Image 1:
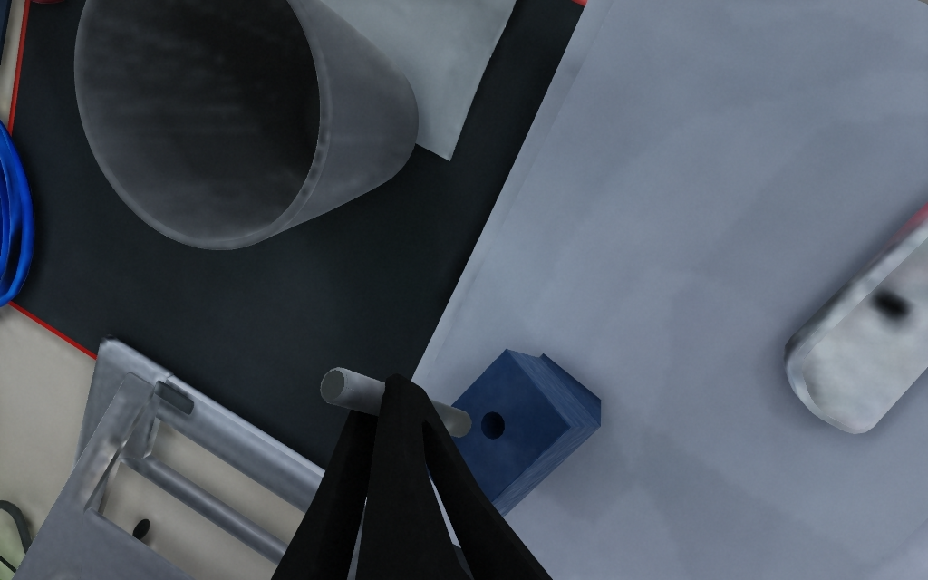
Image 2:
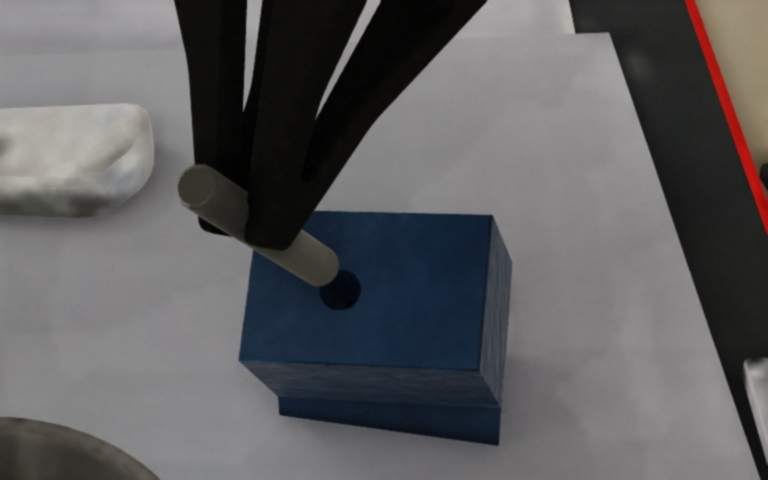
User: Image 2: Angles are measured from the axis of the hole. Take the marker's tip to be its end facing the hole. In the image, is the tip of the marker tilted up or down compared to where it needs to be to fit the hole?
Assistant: up

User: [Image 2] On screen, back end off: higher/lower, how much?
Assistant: Lower, 4°

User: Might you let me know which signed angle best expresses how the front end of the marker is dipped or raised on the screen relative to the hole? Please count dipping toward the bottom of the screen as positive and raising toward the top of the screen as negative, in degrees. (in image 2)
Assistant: -4°

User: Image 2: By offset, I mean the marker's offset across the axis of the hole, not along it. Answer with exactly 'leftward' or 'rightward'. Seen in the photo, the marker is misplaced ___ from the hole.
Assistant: rightward

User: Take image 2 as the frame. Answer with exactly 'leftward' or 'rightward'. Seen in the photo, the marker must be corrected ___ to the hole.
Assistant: leftward

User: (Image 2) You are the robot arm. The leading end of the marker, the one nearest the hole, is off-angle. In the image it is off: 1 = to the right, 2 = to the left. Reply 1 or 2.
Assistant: 1

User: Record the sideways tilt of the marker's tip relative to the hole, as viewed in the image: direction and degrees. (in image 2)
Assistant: Right, 7°

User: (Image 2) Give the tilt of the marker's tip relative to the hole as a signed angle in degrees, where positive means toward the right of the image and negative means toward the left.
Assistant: +7°

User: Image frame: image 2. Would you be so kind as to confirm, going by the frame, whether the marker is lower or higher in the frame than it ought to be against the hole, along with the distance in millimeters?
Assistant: Lower, 1.4 mm

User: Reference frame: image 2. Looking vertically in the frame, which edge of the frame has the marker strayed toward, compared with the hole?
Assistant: The bottom edge

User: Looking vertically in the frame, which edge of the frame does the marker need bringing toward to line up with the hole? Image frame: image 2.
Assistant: The top edge
